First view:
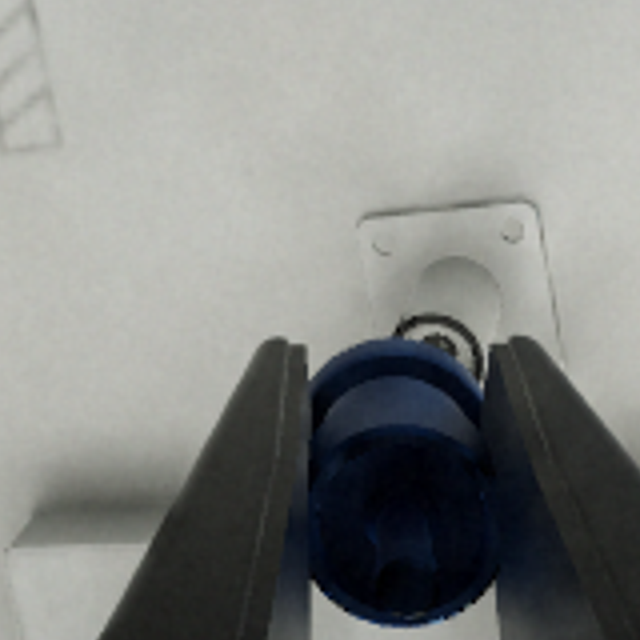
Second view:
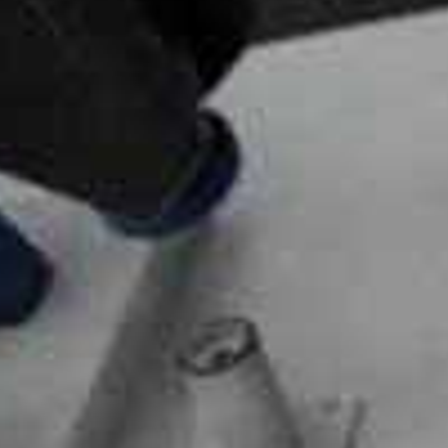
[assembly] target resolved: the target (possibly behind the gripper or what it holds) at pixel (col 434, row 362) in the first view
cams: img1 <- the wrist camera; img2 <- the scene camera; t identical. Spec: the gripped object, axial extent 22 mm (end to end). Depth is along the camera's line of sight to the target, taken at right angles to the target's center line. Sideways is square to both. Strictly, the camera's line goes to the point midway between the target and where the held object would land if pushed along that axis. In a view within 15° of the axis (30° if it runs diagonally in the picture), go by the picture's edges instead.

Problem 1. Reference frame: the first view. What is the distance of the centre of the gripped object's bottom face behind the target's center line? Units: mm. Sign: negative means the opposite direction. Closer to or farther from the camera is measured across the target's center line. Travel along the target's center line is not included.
-2.6
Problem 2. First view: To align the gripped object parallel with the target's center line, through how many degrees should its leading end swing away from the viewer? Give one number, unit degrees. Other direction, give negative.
-7
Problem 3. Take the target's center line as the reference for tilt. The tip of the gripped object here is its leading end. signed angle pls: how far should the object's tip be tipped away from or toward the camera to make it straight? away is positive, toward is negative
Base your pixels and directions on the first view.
-7°
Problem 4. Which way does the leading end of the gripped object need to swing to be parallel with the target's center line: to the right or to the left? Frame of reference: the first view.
right
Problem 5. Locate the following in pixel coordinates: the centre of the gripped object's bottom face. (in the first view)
[393, 430]
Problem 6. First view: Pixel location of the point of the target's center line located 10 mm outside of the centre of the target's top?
[415, 413]
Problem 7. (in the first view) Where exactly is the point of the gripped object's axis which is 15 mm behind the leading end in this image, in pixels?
[403, 531]
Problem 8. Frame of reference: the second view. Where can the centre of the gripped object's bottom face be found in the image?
[170, 183]
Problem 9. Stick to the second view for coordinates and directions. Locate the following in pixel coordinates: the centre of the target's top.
[215, 342]
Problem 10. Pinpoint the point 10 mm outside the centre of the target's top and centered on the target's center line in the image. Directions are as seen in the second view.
[178, 262]
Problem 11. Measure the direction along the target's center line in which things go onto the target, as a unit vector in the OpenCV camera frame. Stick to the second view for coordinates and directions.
[0.26, 0.75, 0.61]
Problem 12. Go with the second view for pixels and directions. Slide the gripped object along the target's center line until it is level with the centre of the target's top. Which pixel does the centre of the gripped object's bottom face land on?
[240, 341]
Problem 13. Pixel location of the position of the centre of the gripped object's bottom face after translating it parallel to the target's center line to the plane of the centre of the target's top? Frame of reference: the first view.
[432, 331]
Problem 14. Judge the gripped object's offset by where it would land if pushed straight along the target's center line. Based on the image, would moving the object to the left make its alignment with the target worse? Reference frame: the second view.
No
